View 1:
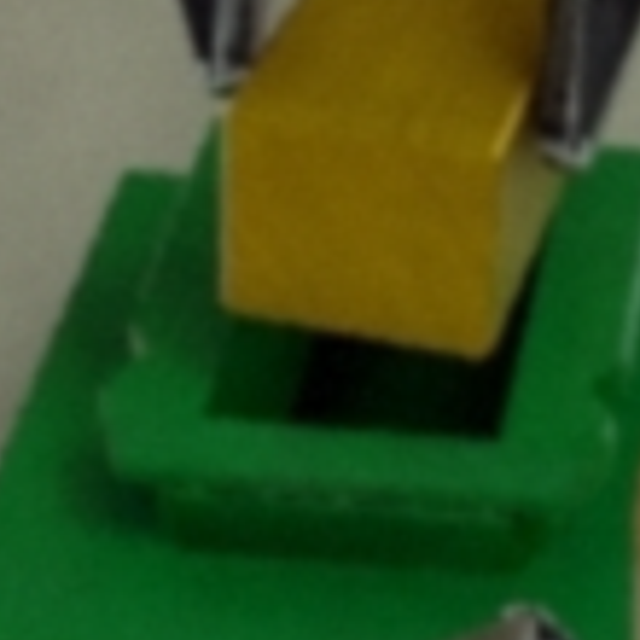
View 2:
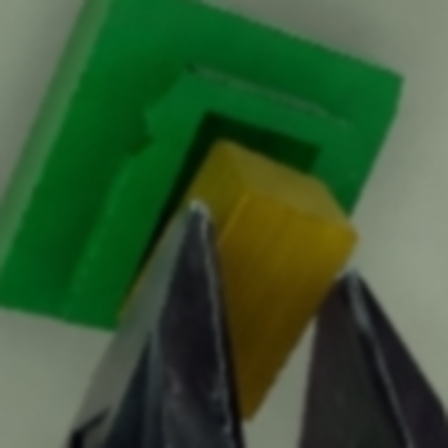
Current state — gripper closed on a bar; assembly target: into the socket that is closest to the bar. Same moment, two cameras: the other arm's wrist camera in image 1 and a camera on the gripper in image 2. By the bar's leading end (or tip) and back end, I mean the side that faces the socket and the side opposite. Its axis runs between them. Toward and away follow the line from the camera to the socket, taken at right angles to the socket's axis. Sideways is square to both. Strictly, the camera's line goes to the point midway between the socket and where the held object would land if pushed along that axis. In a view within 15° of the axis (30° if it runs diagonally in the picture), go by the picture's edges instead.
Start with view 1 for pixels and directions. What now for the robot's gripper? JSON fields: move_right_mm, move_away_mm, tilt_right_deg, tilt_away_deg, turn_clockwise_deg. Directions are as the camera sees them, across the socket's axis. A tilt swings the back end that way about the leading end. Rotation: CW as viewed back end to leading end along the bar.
{"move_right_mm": -1.3, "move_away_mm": -1.2, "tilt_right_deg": -5, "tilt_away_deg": -3, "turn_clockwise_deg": -5}
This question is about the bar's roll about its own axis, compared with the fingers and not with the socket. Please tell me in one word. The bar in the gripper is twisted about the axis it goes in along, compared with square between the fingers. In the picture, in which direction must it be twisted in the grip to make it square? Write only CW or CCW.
CCW
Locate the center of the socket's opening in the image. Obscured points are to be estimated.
[392, 286]
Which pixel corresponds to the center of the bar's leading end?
[410, 224]
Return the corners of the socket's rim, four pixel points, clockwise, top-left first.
[295, 147], [566, 168], [501, 443], [197, 419]
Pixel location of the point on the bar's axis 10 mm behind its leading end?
[418, 83]
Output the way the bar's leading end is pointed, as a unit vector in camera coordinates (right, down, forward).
[-0.12, 0.82, 0.55]
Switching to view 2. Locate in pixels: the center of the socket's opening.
[223, 226]
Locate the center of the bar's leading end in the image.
[220, 248]
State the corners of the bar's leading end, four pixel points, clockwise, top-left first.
[216, 134], [325, 181], [224, 354], [113, 316]
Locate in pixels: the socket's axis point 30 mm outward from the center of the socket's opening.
[316, 359]
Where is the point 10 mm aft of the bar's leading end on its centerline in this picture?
[240, 292]
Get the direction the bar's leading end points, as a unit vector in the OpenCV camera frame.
[-0.29, -0.28, 0.91]
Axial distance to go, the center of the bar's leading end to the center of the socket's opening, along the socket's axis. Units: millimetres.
4 mm
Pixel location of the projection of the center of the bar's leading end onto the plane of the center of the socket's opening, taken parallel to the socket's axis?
[211, 234]
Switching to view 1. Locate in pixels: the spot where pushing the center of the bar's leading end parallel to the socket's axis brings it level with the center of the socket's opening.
[413, 274]
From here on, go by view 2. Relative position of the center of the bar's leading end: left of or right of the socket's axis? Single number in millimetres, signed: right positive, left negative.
-2
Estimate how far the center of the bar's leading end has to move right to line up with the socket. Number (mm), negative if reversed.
2
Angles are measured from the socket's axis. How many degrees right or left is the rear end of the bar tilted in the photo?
6° left.
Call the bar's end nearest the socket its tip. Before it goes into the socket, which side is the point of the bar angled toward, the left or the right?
It's angled toward the right.
